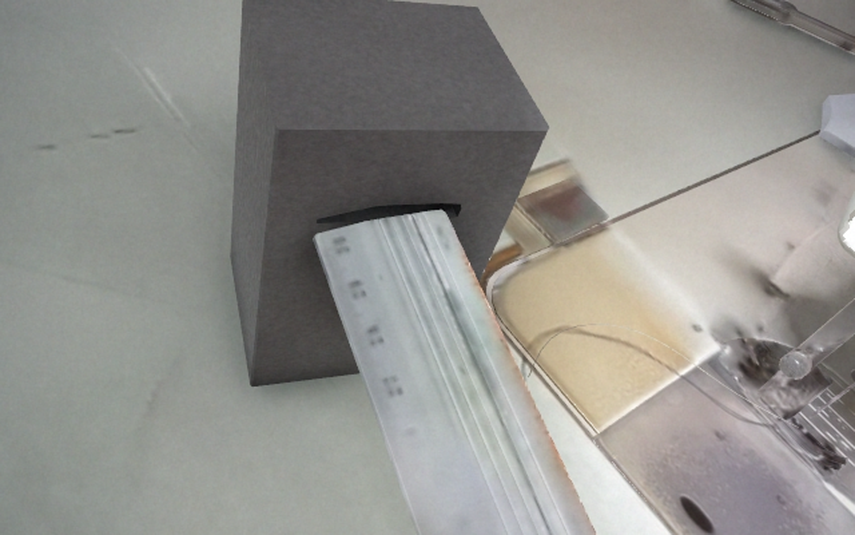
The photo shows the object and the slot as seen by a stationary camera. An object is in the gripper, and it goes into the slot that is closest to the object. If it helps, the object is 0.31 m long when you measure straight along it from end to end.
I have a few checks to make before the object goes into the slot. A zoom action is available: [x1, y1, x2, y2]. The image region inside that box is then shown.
[160, 160, 530, 530]
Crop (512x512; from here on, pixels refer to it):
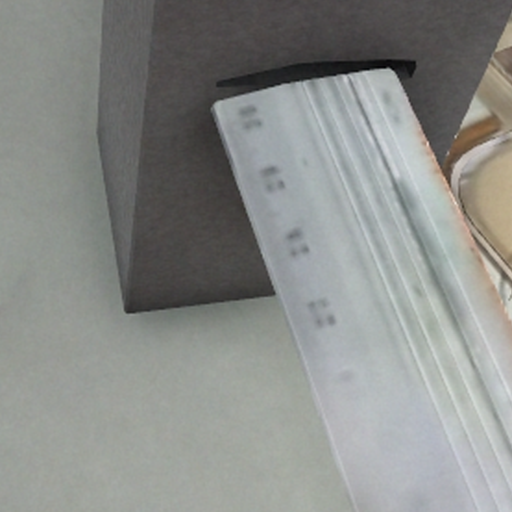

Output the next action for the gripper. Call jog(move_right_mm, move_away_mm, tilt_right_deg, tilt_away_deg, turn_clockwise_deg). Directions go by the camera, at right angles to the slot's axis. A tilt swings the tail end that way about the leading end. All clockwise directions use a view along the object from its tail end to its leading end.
jog(2.6, 2.8, -3, -10, 0)

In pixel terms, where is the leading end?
(305, 83)

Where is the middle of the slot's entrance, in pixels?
(320, 72)

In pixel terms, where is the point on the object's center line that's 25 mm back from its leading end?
(366, 231)

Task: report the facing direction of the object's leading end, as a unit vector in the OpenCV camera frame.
[-0.36, -0.82, 0.44]

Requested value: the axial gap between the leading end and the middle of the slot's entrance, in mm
3.5

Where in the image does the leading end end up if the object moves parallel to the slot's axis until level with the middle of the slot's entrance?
(299, 66)

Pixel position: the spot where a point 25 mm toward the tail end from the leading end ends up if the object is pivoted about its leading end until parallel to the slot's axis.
(351, 220)
